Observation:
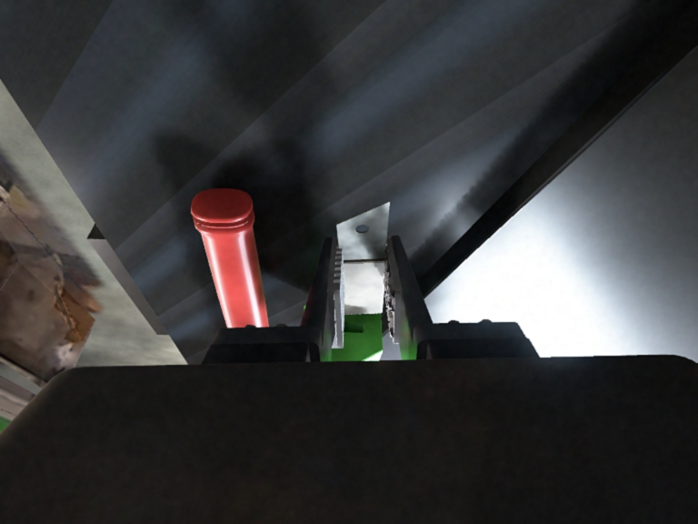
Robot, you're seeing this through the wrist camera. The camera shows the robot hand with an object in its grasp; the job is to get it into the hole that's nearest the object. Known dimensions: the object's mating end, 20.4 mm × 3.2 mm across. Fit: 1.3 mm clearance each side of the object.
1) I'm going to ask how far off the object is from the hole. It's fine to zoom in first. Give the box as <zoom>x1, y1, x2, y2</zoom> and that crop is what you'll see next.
<zoom>260, 210, 420, 370</zoom>
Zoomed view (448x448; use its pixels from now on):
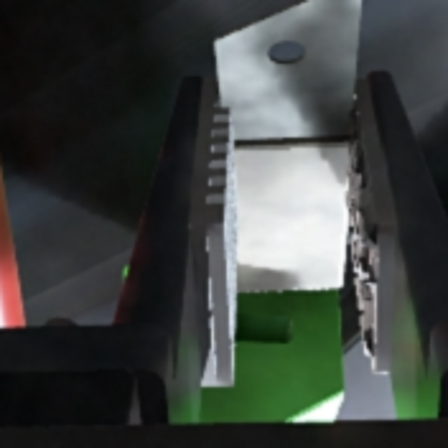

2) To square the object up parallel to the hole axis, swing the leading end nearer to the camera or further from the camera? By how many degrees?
6 degrees nearer

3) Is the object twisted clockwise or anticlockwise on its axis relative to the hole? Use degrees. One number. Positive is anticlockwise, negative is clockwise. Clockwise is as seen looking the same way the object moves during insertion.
2

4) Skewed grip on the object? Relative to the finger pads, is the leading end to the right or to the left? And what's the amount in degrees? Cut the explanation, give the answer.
1 degree left

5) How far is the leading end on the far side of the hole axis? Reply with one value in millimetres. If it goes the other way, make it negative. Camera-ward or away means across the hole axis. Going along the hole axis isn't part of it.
6.0

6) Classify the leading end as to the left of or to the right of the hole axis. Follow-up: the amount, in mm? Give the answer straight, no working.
8.2 mm right

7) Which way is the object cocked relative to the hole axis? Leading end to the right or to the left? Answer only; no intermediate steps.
Right

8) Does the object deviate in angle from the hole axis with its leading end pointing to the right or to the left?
Right

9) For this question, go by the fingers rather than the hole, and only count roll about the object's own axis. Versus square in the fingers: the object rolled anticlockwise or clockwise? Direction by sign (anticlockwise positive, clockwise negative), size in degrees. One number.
1
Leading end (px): (286, 287)
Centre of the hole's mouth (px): (232, 327)
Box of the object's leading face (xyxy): [235, 280, 337, 295]
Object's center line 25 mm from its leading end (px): (289, 222)
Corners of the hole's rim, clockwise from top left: (170, 310), (292, 315), (293, 343), (169, 339)
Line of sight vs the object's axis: 25 degrees
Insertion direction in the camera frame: [-0.10, 0.60, 0.80]
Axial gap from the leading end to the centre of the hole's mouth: 8.4 mm
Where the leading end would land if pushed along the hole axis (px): (281, 309)
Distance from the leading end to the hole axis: 10.2 mm
